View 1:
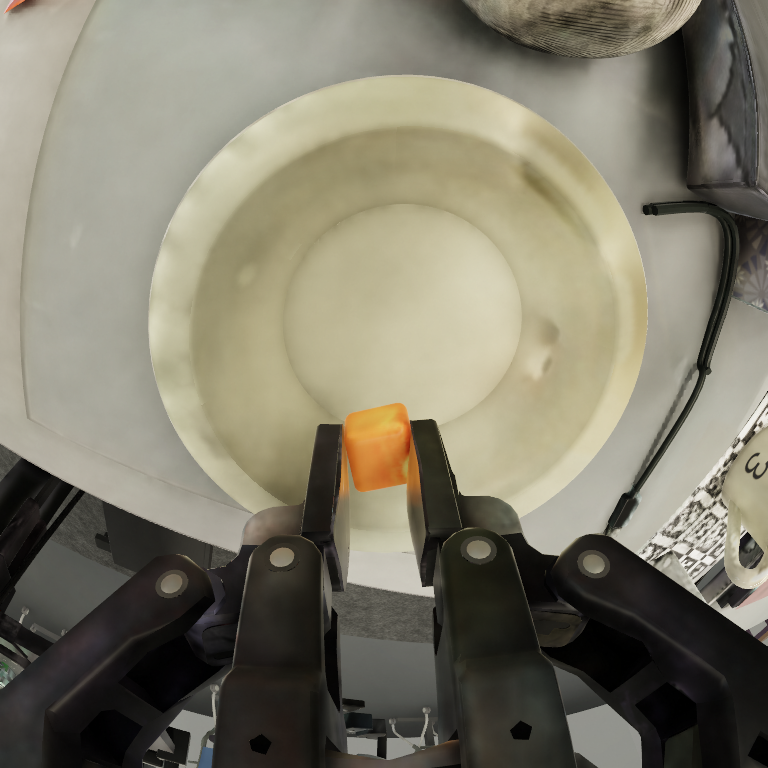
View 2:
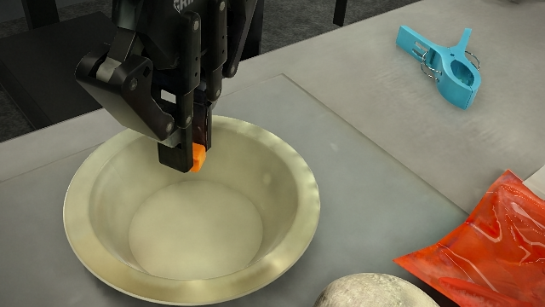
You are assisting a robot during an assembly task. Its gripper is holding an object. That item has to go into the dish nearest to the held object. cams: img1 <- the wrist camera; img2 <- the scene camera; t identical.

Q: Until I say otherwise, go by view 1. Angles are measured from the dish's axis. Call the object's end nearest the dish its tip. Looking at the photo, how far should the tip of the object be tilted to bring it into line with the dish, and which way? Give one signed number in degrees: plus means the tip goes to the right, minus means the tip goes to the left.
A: -2°

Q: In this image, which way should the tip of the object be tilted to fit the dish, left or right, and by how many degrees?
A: Left, 2 degrees

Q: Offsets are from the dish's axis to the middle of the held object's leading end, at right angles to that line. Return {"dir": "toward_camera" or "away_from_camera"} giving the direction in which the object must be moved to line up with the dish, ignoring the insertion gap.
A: {"dir": "toward_camera"}

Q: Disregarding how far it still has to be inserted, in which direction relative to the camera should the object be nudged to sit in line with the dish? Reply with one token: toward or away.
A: toward

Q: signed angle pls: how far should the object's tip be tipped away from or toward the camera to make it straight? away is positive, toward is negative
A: +6°

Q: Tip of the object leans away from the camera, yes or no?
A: No

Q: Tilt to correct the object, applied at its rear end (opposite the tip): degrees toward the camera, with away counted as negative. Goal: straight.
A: 6°

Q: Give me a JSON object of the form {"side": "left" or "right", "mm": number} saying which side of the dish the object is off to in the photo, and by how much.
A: {"side": "left", "mm": 14.3}

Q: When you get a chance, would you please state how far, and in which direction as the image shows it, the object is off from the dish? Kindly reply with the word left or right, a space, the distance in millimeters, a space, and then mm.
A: left 14.3 mm
